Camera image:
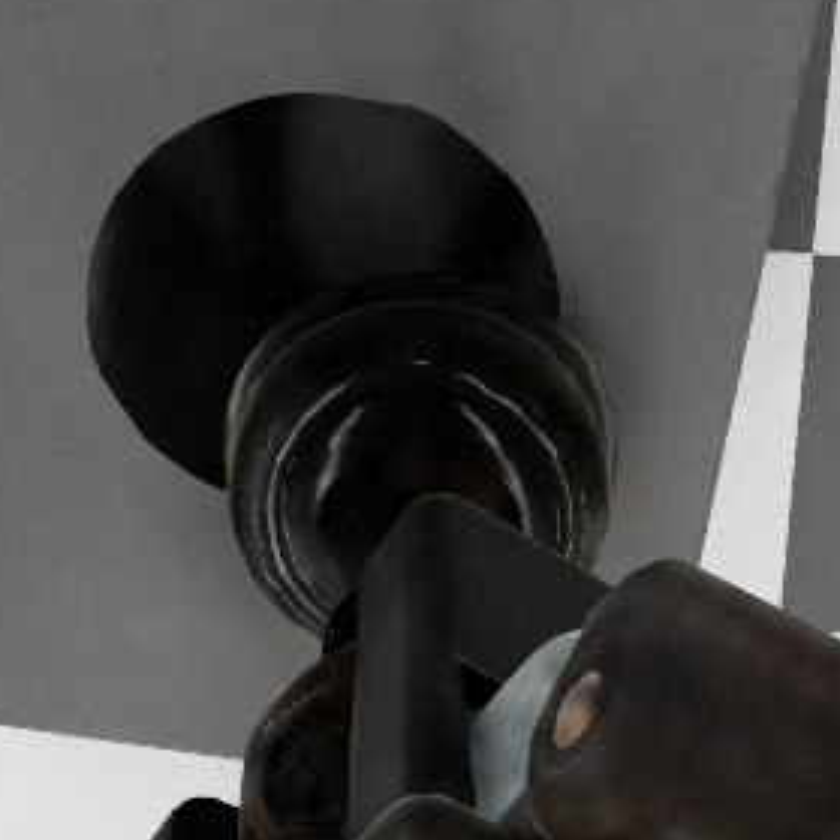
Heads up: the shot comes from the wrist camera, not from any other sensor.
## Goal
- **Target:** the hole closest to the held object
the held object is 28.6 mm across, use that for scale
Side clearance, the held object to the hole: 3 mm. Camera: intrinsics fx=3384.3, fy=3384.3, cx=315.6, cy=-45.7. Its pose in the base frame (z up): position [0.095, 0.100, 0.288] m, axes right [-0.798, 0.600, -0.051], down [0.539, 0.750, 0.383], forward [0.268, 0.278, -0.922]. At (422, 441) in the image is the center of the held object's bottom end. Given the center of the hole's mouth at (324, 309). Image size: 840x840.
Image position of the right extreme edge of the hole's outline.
(564, 326)
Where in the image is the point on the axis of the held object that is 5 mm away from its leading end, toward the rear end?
(420, 477)
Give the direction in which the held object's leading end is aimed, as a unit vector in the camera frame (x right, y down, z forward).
[0.06, -0.38, 0.92]
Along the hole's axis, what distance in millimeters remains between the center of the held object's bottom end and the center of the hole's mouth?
3.7 mm
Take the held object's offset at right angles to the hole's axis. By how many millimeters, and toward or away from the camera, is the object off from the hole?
8.3 mm away from the camera.
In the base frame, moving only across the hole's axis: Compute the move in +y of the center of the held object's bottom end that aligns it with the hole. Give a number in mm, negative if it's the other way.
-11.4
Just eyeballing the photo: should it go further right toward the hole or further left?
It should go further left.
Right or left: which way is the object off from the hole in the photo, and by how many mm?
Right, 7.8 mm
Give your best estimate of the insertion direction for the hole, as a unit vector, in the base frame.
[0.00, 0.00, -1.00]
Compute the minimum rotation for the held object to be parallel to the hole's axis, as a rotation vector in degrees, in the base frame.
[0, 0, 0]
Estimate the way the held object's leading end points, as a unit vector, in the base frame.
[-0.01, 0.00, -1.00]
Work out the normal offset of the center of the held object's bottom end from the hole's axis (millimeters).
11.4 mm
